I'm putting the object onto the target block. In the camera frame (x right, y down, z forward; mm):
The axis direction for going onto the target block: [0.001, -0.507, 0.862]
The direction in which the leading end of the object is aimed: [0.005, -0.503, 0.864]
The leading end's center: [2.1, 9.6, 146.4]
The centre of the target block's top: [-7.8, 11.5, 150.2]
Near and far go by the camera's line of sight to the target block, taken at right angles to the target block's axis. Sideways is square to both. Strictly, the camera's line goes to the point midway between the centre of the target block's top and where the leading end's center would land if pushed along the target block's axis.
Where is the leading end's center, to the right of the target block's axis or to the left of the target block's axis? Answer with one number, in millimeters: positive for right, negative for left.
9.7

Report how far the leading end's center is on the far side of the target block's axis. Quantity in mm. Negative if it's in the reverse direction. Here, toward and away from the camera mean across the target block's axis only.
-3.9

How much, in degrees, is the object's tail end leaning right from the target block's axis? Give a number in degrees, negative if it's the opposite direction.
-0.2
